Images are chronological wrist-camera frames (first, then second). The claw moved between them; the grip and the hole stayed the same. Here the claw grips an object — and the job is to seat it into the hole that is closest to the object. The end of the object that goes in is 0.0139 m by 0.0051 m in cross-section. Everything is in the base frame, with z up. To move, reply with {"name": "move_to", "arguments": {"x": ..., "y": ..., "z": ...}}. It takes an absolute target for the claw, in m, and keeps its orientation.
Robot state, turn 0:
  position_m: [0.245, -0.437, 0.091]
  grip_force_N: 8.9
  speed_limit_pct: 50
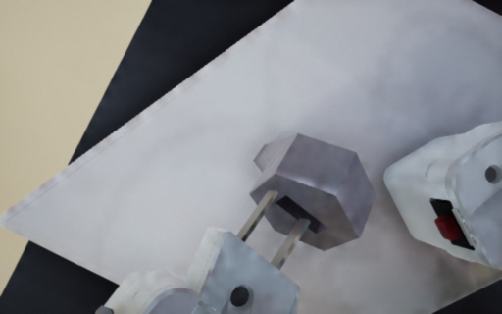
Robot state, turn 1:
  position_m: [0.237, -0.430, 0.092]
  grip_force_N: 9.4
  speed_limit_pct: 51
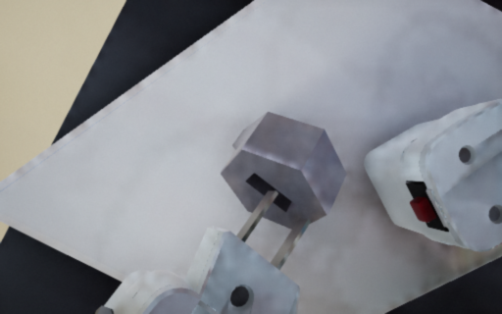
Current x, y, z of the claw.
[0.237, -0.430, 0.092]
